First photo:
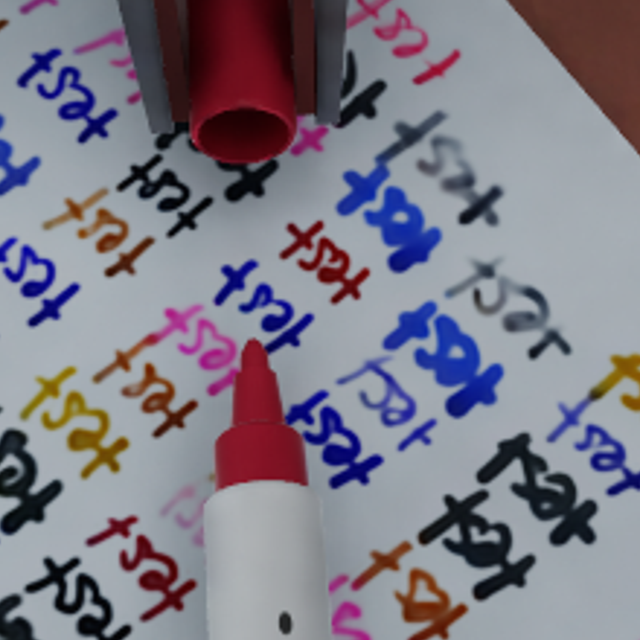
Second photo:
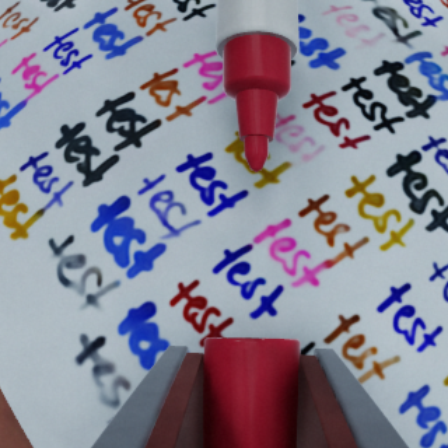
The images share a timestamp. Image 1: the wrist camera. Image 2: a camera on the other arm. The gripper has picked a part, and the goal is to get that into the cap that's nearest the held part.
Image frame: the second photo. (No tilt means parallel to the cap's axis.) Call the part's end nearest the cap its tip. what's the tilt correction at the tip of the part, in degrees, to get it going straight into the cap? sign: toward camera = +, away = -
+8°

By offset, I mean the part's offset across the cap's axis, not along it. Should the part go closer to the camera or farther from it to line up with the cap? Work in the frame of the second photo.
Closer

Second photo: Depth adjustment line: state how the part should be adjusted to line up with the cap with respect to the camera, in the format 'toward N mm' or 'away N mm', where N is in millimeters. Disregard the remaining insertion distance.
toward 4.2 mm

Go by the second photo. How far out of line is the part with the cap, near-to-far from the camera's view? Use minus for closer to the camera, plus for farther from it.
+4.2 mm
